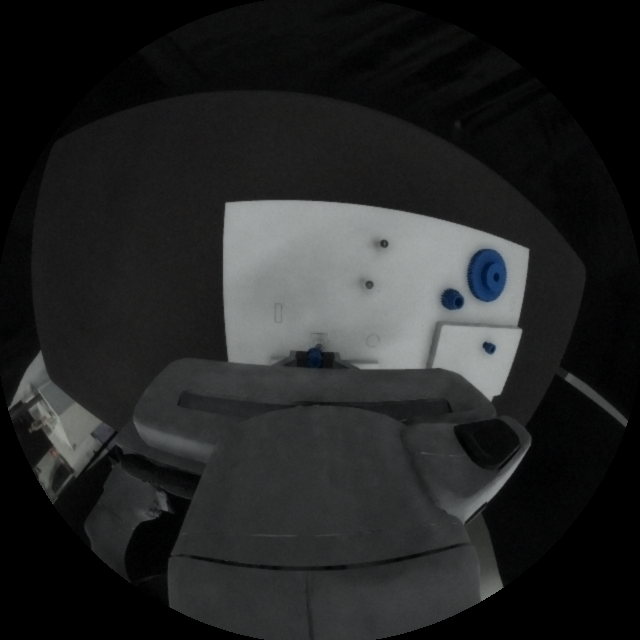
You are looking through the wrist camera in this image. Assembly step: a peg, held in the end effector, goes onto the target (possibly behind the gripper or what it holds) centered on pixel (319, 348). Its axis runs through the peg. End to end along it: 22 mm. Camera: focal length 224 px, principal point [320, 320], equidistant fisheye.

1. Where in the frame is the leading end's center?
[314, 354]
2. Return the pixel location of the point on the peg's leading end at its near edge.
[314, 347]
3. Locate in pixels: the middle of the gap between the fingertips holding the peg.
[314, 358]
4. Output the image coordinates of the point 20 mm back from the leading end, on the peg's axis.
[314, 366]
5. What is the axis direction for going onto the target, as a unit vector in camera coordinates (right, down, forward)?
[-0.02, -0.28, 0.96]
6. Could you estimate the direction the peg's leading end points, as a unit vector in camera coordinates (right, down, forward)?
[-0.03, -0.35, 0.94]
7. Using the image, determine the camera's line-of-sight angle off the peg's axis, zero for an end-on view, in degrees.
30°
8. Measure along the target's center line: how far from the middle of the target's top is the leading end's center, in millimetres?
19.0 mm
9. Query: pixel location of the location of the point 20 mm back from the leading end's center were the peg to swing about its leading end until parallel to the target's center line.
[314, 365]
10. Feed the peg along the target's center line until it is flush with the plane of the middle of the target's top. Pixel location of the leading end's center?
[314, 346]
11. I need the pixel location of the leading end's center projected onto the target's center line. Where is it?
[319, 356]
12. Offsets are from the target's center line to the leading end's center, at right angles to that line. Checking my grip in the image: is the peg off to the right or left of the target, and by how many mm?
Left, 4.2 mm
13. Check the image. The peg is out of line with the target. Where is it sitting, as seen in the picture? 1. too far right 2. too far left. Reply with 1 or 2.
2
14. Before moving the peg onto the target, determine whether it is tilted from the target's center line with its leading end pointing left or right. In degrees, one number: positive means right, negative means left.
-1
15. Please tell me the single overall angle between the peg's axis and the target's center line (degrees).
4°
